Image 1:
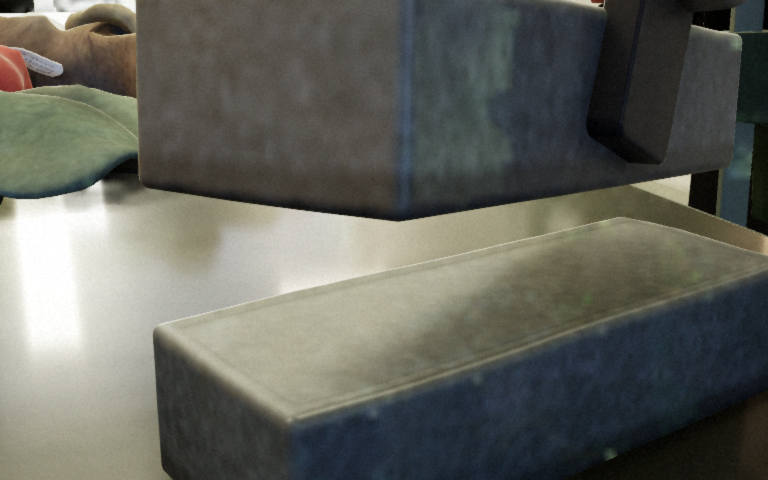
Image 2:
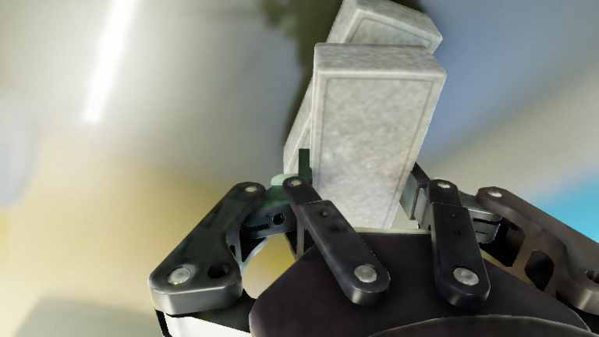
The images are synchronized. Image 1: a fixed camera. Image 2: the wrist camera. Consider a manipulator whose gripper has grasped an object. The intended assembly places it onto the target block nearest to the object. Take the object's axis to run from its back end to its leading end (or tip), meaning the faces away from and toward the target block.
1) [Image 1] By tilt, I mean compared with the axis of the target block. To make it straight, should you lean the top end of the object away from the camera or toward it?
toward
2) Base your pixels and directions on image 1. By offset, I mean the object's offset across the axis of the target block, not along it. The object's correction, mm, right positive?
2.2 mm
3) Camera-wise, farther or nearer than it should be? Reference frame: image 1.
Nearer
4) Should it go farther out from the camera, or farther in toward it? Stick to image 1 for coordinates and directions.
Farther out from the camera, 3.8 mm.
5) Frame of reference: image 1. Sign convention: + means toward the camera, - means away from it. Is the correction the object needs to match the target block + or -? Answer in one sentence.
The correction is -.
